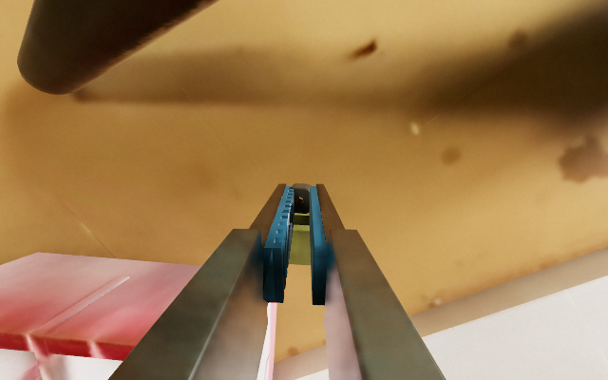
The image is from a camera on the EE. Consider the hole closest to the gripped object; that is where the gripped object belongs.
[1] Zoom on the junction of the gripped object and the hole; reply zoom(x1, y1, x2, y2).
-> zoom(260, 180, 360, 280)
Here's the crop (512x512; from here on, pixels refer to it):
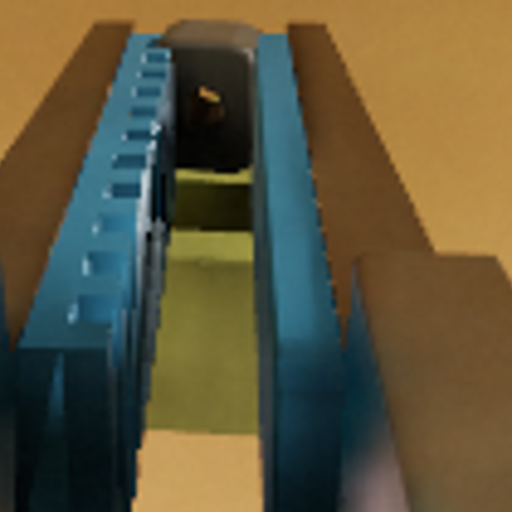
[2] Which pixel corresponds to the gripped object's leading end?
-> [209, 157]
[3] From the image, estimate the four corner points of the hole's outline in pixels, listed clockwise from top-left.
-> [160, 178], [256, 183], [255, 234], [151, 229]
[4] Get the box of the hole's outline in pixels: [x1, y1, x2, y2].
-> [151, 178, 256, 234]
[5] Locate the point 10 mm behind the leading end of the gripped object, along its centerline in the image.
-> [209, 56]
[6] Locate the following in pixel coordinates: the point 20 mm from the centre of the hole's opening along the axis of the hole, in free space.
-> [209, 45]
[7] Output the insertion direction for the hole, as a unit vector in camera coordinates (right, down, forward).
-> [-0.03, 0.84, 0.54]
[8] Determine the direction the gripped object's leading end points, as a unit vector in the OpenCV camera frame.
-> [0.00, 0.94, 0.33]
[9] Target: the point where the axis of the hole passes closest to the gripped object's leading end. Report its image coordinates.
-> [207, 115]
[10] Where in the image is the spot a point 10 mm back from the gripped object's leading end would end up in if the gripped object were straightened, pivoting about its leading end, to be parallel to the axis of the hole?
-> [211, 68]
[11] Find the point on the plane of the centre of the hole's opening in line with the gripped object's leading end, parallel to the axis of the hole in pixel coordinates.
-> [207, 249]
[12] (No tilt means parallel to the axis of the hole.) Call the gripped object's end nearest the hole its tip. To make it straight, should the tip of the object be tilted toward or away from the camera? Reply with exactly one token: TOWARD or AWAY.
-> AWAY
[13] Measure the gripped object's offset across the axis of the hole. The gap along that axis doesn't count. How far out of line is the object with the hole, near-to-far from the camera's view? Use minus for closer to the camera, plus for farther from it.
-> -6.6 mm
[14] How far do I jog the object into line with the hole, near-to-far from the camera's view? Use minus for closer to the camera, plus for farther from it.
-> +6.6 mm
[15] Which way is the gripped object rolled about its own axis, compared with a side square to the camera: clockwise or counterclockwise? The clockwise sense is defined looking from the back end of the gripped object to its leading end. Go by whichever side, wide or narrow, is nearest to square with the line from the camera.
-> Clockwise
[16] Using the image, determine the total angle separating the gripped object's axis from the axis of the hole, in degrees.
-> 13.0
